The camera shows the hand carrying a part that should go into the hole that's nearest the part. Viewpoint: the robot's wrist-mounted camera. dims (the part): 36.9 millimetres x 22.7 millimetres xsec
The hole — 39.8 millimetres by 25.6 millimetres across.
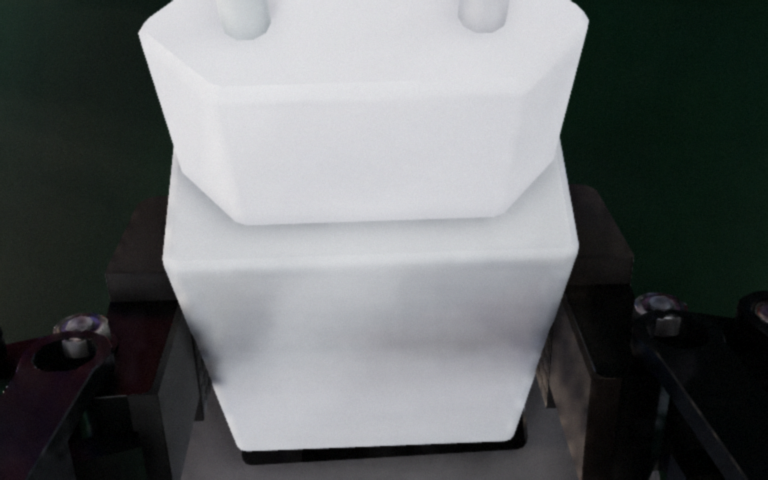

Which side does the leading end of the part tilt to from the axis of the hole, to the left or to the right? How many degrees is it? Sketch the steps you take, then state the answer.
Leading end at (373, 369)
50 mm back along its center line: (367, 149)
If it were straight, that would be at (288, 148)
The difference has a component of 73.5 px to the right
At about 10.78 px/mm, that's 73.5 / 10.78 = 6.8 mm
Its tail end leans asin(6.8 / 50) = 8° that way, so its leading end points to the left
=> 8° left

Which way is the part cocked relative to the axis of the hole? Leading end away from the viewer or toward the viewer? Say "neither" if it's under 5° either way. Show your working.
Leading end at (373, 369)
50 mm back along its center line: (367, 149)
If it were straight, that would be at (288, 148)
The difference has a component of 24.4 px toward the viewer
At about 8.36 px/mm, that's 24.4 / 8.36 = 2.9 mm
Its tail end leans asin(2.9 / 50) = 3° that way, so its leading end points away from the viewer
=> neither

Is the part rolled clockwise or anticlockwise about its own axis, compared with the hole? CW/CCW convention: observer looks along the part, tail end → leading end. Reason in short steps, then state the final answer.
Across its leading end, its midline runs from (239, 374) to (505, 364)
Matched to the hole, that would run from (240, 370) to (506, 367)
So it's rolled about 2° anticlockwise
=> anticlockwise

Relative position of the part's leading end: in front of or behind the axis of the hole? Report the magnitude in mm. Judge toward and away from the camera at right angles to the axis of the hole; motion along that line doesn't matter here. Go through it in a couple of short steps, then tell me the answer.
Leading end at (373, 369), hole at (381, 371)
Gap along the axis ≈ 4.7 mm
Pushed straight in, it lands at (378, 382)
Its miss has a component of 10.0 px toward the viewer
Scale that way ≈ 6.36 px/mm
Offset = 10.0 / 6.36 = 1.6 mm
=> 1.6 mm in front

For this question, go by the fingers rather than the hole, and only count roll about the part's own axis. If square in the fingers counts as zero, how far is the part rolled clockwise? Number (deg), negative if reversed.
0

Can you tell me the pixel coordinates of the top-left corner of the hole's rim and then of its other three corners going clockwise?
(252, 303), (512, 282), (529, 448), (240, 465)

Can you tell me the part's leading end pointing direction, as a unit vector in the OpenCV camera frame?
[0.00, 0.53, 0.85]

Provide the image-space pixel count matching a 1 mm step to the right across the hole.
7.0

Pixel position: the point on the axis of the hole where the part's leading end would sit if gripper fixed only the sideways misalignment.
(376, 357)
